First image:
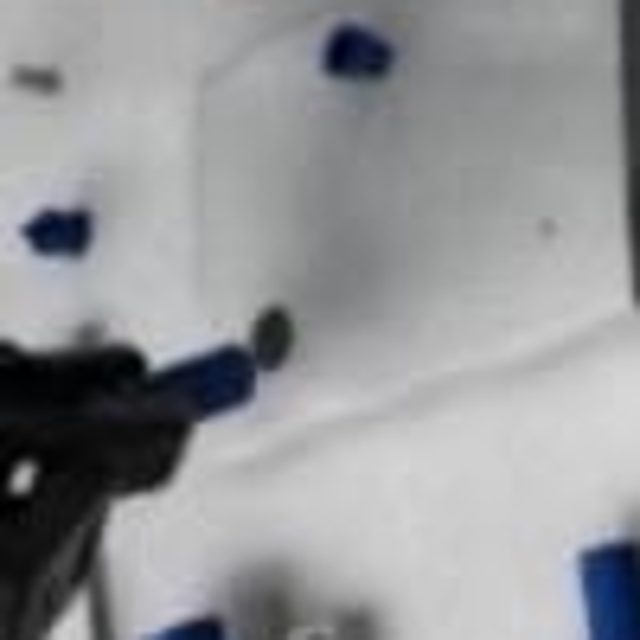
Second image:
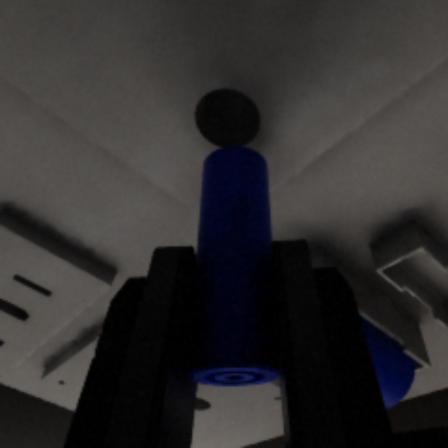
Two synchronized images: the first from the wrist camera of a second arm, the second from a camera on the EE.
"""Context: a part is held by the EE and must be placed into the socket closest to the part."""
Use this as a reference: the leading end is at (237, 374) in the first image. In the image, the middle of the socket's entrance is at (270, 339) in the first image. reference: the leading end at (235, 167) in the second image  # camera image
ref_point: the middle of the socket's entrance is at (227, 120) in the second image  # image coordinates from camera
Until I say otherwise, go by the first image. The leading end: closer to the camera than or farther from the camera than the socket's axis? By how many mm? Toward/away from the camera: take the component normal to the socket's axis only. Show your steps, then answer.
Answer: The first image: leading end at (237, 374), socket at (270, 339)
The second image: leading end at (235, 167), socket at (227, 120)
Let g be the gap along the axis, d the offset away from the first image's camera, and s the offset downward in the first image
s ≈ 8.6 mm
In the first image it looks 7.9 mm out along the axis: 0.74 g + 0.67 d - 0.01 s = 7.9
In the second image it looks 5.3 mm across the axis (right is positive): -0.67 d + 0.74 s = 5.3
Solving: g = 9.4 mm, d = 1.6 mm
Answer: 1.6 mm farther

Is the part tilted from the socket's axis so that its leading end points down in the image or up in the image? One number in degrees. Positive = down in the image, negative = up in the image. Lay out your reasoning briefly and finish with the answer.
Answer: Leading end at (237, 374)
10 mm back along its center line: (209, 385)
If it were straight, that would be at (209, 374)
The difference has a component of 11.1 px down in the image
At about 4.18 px/mm, that's 11.1 / 4.18 = 2.7 mm
Its back end leans asin(2.7 / 10) = 16° that way, so its leading end points up in the image
Answer: -16

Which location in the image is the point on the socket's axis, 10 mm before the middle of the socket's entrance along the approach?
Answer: (243, 338)

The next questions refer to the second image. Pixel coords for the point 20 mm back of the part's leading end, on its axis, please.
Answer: (235, 236)

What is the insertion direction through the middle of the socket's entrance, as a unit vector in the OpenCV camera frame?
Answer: [0.08, -0.63, 0.77]

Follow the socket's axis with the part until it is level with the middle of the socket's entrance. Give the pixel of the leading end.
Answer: (239, 148)

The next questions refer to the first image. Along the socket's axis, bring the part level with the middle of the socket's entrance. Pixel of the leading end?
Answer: (263, 374)
